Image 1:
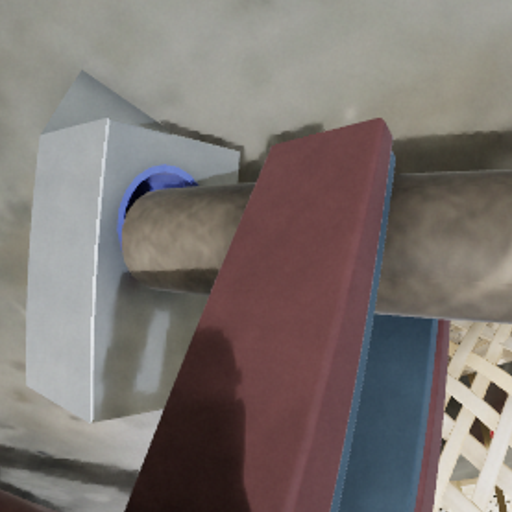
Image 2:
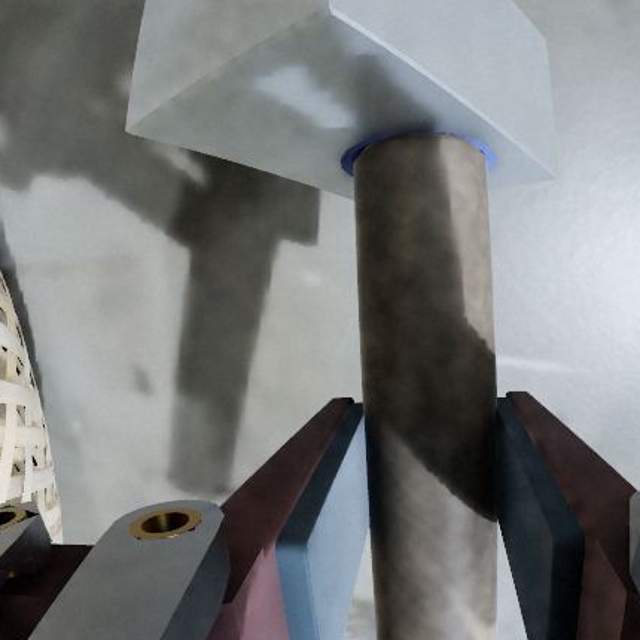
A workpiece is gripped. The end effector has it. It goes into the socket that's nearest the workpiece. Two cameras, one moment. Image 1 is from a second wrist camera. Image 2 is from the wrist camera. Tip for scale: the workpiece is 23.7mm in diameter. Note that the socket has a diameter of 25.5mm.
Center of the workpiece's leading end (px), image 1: (157, 239)
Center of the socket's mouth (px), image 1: (166, 224)
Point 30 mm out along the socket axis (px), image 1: (259, 227)
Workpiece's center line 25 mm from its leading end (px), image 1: (232, 241)
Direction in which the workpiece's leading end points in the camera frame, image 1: [-0.78, -0.01, 0.62]
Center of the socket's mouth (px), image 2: (418, 162)
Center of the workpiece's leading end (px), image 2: (419, 154)
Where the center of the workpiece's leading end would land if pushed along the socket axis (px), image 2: (419, 153)
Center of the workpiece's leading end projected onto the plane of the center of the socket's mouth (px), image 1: (156, 239)
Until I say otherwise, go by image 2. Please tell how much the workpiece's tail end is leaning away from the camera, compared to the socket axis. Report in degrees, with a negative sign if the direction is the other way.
1
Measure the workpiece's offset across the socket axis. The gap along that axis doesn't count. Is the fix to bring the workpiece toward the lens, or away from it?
Away from the lens, 4.8 mm.
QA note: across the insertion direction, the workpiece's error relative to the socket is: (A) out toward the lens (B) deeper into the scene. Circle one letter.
A
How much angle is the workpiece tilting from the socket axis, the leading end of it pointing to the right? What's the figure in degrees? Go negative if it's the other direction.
-1
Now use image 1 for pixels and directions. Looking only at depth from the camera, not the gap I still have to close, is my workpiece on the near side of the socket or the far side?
It's on the near side.
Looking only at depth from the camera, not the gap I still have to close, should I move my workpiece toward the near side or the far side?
Toward the far side.
